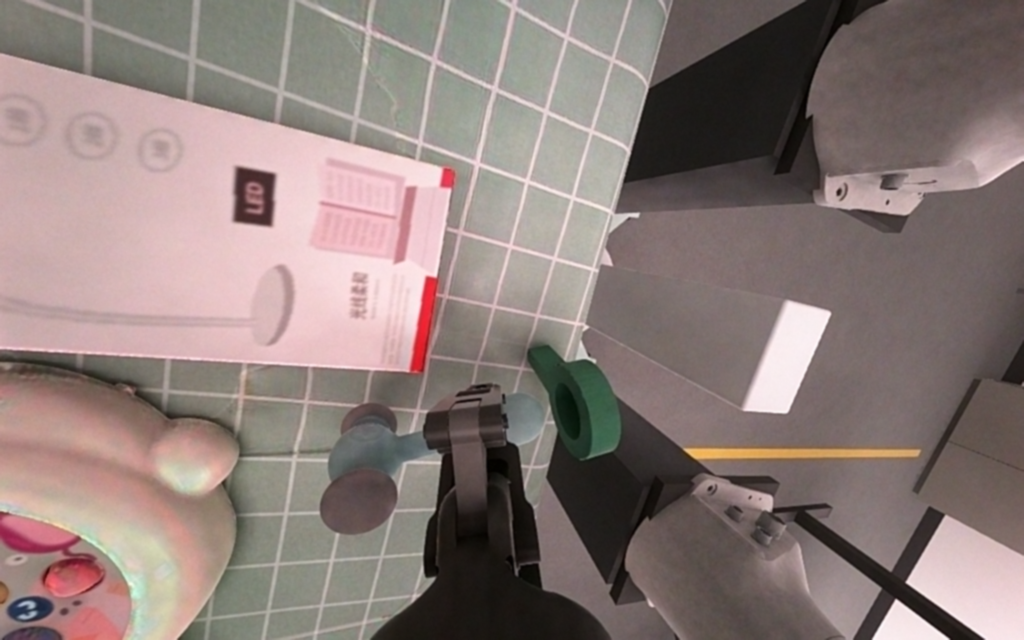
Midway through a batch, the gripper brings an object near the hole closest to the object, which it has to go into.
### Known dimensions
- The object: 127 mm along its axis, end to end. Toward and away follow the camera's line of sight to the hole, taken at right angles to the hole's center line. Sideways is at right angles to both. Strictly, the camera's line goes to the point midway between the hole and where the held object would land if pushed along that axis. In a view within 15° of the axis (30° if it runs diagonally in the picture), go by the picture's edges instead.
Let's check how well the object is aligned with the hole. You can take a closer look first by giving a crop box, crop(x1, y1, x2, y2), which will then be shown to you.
crop(350, 260, 660, 570)
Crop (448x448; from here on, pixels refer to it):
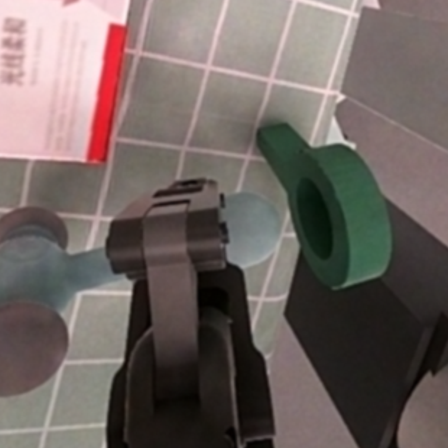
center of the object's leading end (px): (279, 218)
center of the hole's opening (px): (313, 217)
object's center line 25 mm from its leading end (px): (227, 232)
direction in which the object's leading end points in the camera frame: [0.95, -0.16, 0.28]
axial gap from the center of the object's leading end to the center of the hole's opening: 0.014 m
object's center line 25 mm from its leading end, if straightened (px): (227, 232)
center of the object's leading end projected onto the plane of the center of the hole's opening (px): (307, 211)
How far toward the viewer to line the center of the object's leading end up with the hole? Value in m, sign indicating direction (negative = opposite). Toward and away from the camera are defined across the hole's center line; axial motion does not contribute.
0.005
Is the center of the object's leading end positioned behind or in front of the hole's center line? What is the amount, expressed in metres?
0.005 m behind
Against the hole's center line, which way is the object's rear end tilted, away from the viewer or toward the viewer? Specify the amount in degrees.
1° toward
